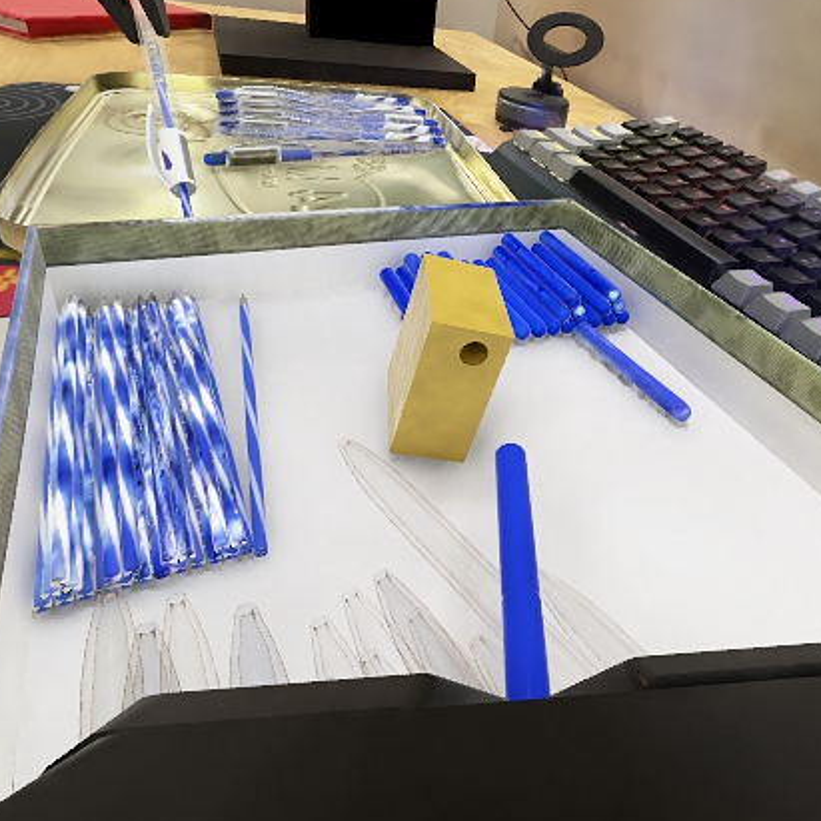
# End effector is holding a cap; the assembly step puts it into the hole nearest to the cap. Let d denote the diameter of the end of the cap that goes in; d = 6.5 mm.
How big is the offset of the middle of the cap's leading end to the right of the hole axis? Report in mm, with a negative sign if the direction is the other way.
3.0

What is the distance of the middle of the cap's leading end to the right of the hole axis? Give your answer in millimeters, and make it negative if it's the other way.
3.0

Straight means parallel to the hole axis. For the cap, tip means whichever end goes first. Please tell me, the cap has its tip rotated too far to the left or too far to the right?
Too far to the right.

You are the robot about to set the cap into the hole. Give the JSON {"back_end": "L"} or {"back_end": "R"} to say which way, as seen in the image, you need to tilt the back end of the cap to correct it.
{"back_end": "R"}

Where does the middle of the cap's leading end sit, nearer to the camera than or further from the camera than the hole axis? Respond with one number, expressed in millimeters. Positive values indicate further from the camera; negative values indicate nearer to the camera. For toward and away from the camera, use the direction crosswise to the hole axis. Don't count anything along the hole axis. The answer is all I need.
2.3

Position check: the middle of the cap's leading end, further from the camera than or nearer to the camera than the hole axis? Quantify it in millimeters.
2.3 mm further

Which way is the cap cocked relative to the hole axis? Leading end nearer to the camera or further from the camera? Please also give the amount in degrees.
1° further

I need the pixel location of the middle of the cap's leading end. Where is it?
(510, 453)

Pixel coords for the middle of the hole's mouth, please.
(474, 353)

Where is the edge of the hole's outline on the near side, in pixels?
(471, 342)

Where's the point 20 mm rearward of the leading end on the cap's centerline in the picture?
(515, 530)

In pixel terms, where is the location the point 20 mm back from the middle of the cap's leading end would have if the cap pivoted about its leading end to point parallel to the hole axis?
(528, 529)

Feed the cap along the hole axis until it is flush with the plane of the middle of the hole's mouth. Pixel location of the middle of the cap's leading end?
(487, 358)
